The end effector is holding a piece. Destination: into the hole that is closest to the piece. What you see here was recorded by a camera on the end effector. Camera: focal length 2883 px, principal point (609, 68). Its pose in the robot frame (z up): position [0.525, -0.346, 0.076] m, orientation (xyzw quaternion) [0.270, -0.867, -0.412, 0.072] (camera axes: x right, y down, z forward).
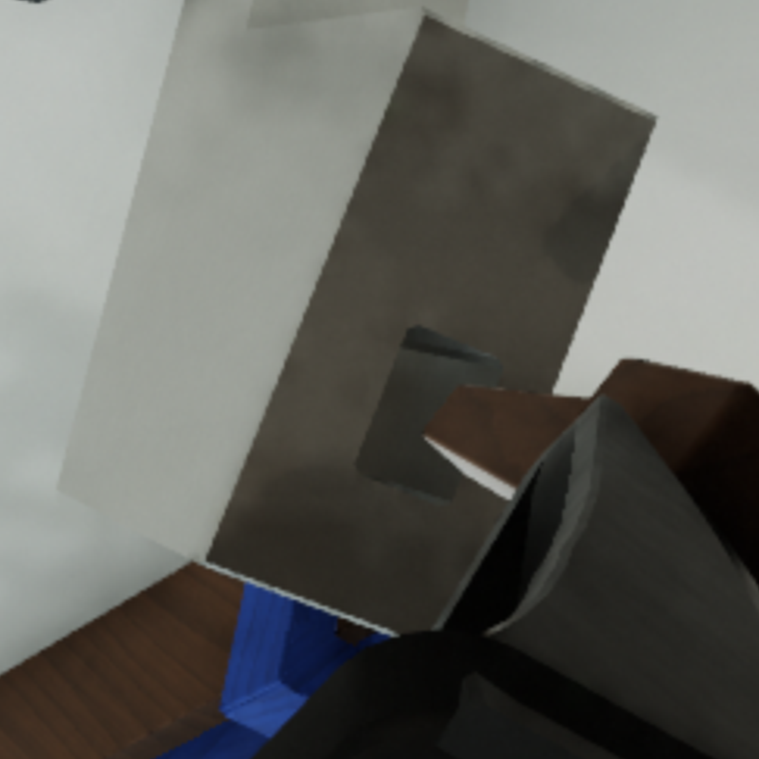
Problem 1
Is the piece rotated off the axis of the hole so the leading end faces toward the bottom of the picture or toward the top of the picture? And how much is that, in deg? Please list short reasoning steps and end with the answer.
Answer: Leading end at (464, 429)
50 mm back along its center line: (723, 512)
If it were straight, that would be at (721, 497)
The difference has a component of 13.2 px toward the bottom of the picture
At about 15.06 px/mm, that's 13.2 / 15.06 = 0.9 mm
Its rear end leans asin(0.9 / 50) = 1° that way, so its leading end points toward the top of the picture
=> 1° up
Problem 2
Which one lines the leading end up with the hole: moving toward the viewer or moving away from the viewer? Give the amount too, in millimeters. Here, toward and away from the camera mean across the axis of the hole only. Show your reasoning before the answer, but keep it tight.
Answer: Leading end at (464, 429), hole at (429, 415)
Gap along the axis ≈ 18.4 mm
Pushed straight in, it lands at (392, 410)
Its miss has a component of 37.2 px toward the viewer
Scale that way ≈ 10.57 px/mm
Offset = 37.2 / 10.57 = 3.5 mm
=> 3.5 mm away
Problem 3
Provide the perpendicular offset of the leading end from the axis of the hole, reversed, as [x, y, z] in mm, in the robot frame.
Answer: [-3.4, -0.5, -0.7]
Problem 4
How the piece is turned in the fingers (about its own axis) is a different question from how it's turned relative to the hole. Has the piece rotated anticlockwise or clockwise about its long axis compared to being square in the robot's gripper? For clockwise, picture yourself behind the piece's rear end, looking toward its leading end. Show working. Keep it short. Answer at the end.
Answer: Across its leading end, its midline runs from (442, 456) to (485, 402)
Square in the fingers, that would run from (446, 459) to (481, 399)
So it's rolled about 9° clockwise
=> clockwise
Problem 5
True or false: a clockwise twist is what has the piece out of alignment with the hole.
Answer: True
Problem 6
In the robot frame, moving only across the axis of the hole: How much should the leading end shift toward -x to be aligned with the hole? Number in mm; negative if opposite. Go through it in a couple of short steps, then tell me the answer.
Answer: Move toward the bottom of the picture ≈ -0.4 mm, along [-0.13, 0.54, 0.83]
Move away from the viewer ≈ 3.5 mm, along [-0.99, -0.07, -0.11]
x: -0.4 × -0.13 + 3.5 × -0.99 = -3.4 mm
=> 3.4
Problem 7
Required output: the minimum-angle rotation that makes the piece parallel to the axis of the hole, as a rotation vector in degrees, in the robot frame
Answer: [1, 0, 1]
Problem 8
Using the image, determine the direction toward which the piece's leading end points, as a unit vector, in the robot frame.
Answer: [0.01, 0.83, -0.56]
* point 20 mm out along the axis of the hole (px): (510, 436)
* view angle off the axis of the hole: 20°
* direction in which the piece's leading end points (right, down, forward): [-0.39, 0.00, 0.92]
